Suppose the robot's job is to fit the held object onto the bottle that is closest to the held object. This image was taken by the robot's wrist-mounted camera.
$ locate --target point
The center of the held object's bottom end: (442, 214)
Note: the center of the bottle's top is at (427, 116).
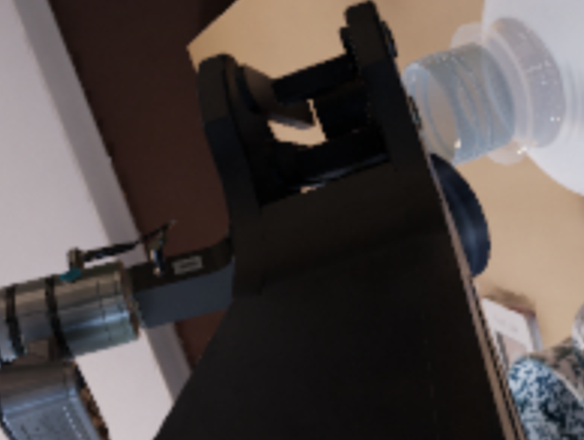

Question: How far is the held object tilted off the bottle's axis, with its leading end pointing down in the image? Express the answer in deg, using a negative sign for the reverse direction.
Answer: -4.9

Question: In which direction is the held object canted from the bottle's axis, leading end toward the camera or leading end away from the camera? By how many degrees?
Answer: 7.9° away

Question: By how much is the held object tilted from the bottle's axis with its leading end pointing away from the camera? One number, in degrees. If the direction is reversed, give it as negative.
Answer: 7.9

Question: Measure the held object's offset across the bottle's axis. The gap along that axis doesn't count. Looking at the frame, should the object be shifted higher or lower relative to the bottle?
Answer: Higher
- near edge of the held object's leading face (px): (481, 202)
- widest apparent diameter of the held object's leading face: 141 px
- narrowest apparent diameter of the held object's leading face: 74 px
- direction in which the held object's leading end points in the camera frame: [0.77, -0.40, 0.49]
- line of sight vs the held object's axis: 58.4°
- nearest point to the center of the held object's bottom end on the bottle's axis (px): (409, 122)
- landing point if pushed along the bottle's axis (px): (459, 207)
